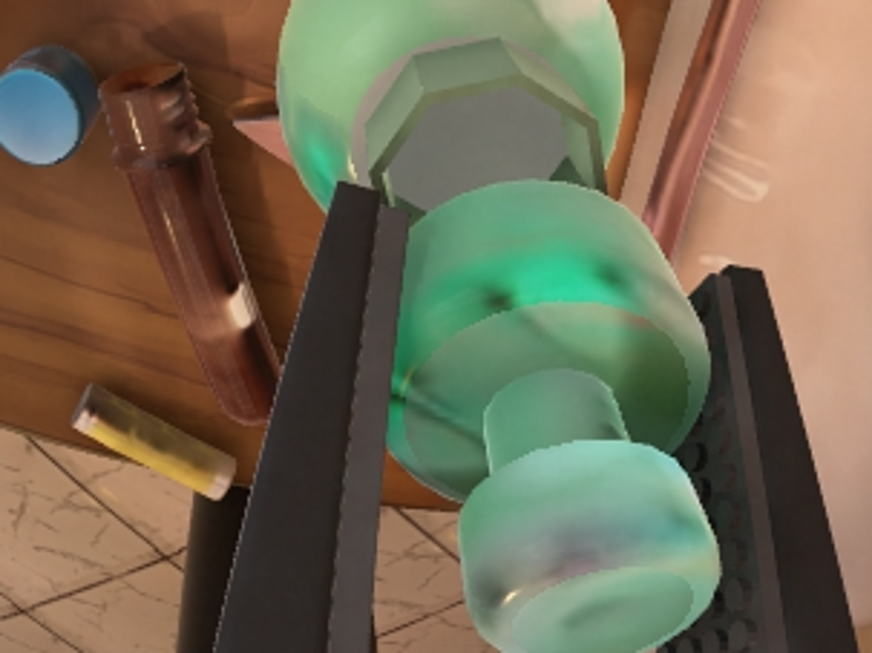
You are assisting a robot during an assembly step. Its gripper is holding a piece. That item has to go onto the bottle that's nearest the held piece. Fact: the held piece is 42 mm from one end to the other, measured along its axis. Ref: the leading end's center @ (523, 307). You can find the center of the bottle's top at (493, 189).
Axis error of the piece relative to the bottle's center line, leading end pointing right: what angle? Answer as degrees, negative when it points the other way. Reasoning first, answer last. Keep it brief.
Leading end at (523, 307)
30 mm back along its center line: (573, 506)
If it were straight, that would be at (598, 496)
The difference has a component of 26.5 px left
At about 11.92 px/mm, that's 26.5 / 11.92 = 2.2 mm
Its tail end leans asin(2.2 / 30) = 4° that way, so its leading end points right
Answer: +4

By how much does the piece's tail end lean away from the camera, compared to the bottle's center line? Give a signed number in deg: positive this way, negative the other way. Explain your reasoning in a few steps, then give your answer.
If it were straight, the piece would be seen about 36° from end-on
It's seen about 37° from end-on
Its tail end leans 37 - 36 = 1° away from the camera, so its leading end points toward the camera
Answer: +1

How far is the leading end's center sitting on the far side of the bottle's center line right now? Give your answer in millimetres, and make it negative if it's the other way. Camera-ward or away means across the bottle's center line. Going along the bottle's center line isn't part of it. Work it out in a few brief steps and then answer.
Leading end at (523, 307), bottle at (493, 189)
Gap along the axis ≈ 6.2 mm
Pushed straight on, it lands at (512, 279)
Its miss has a component of 91.2 px away from the camera
Scale that way ≈ 7.33 px/mm
Offset = 91.2 / 7.33 = 12.4 mm
Answer: +12.4
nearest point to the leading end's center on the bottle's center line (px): (503, 214)
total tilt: 4°
